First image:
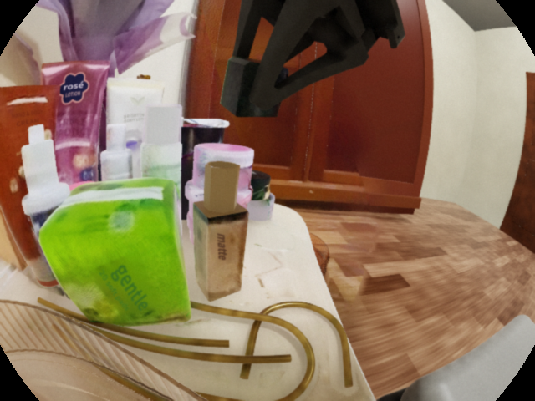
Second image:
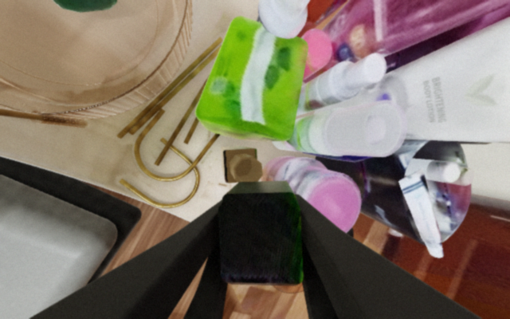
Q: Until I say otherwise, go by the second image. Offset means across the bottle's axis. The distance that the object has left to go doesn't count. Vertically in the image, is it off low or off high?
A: Low
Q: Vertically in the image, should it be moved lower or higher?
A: Higher
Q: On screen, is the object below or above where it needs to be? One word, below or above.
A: below
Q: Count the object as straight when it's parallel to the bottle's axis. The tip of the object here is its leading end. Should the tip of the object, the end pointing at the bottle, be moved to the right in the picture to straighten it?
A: No
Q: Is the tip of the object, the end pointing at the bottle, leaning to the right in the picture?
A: Yes
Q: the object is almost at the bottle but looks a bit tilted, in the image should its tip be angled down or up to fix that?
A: its tip should be angled up.
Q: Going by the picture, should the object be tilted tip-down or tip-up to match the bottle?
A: tip-up
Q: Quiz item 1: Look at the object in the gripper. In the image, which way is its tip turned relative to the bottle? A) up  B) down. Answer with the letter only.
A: B
